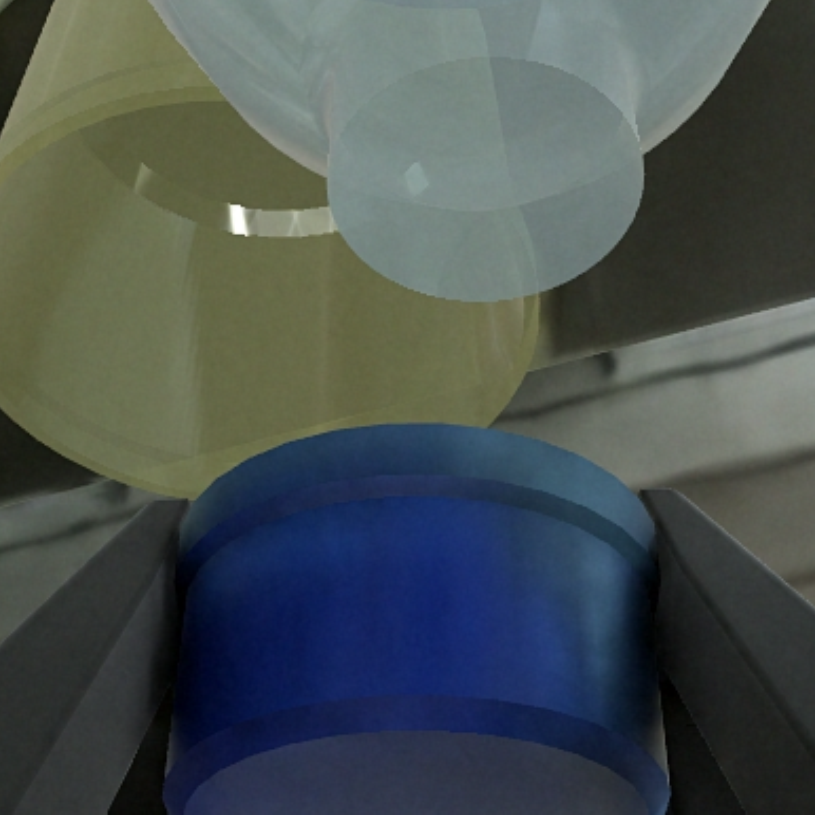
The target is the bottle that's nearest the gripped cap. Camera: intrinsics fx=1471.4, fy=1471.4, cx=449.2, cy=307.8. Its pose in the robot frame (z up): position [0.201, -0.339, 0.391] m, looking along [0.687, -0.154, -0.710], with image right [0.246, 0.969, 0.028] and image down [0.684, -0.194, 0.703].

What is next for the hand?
Tilt the gripped cap's back end 5° to the near side, pivoting on its leading end. Move the gripped cap 0.64 cm right and 1.23 cm to the near side. Then push it straight on.

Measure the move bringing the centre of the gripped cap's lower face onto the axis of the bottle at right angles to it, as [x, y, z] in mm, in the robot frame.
[-10.6, 8.9, 0.0]

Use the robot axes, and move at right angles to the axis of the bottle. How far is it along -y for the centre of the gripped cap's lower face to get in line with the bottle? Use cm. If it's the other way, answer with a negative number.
-0.89

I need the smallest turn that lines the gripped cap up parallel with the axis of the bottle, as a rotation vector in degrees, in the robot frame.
[-2, -5, 0]

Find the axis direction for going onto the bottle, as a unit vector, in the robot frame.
[0.00, 0.00, -1.00]

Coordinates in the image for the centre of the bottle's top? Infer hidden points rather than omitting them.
(485, 188)

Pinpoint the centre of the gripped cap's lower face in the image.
(418, 561)

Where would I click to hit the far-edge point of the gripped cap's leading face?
(428, 669)

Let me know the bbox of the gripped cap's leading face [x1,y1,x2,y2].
[180, 423, 656, 669]

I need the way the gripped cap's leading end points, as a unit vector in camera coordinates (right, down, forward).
[-0.01, -0.77, 0.64]

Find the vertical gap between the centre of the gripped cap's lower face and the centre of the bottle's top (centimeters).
2.79

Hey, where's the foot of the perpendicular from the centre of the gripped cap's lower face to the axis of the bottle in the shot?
(504, 452)

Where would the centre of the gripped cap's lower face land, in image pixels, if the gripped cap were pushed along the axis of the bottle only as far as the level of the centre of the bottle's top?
(414, 299)

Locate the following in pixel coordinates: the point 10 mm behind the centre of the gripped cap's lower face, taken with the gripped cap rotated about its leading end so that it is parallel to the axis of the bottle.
(420, 680)
